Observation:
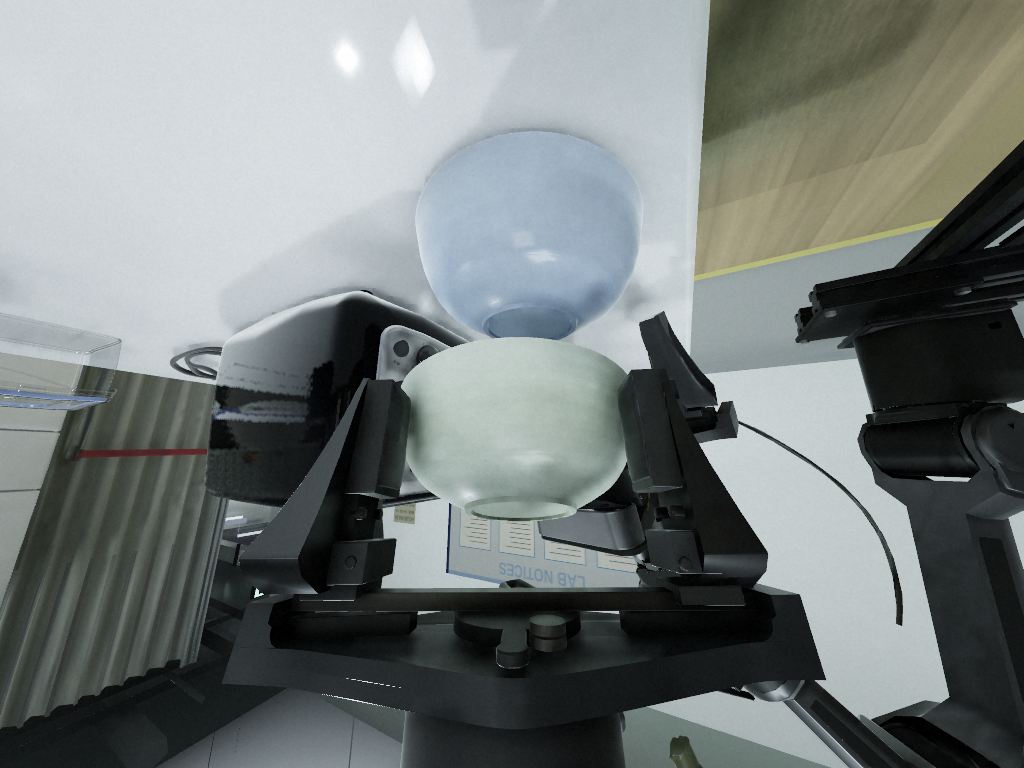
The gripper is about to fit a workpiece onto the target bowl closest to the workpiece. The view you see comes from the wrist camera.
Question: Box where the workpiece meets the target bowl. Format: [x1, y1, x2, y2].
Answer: [390, 280, 730, 620]
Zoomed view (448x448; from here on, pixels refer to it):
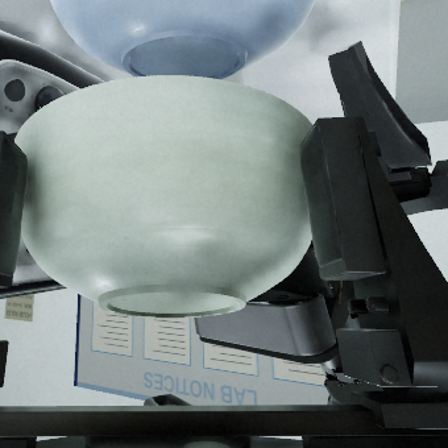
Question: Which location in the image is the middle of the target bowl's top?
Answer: (183, 64)
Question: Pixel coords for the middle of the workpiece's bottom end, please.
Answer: (167, 171)
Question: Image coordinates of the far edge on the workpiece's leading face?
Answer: (170, 223)
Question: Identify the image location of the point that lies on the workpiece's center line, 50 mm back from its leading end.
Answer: (169, 288)
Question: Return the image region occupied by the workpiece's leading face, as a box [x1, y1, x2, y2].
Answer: [13, 72, 319, 223]
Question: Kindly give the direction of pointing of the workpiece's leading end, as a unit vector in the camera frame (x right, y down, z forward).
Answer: [-0.01, -0.84, 0.54]
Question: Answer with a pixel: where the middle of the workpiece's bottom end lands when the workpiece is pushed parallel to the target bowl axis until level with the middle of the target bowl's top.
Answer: (166, 76)
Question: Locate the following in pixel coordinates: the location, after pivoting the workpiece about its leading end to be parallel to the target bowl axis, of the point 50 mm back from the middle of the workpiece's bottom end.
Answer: (168, 290)
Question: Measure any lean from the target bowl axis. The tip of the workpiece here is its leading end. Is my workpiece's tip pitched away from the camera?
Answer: Yes.
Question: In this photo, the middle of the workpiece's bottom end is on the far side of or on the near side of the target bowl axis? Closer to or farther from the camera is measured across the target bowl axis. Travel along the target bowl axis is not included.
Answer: far side
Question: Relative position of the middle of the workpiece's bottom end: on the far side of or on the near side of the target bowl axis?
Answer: far side
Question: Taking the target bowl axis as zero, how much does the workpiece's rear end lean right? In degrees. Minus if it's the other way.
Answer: 1
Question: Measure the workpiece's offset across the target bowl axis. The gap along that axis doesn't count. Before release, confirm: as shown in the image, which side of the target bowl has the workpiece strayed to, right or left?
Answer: Left
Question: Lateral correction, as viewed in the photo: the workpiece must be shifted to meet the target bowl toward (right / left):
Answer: Right
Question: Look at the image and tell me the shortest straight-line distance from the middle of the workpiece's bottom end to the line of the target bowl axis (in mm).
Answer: 16.1 mm
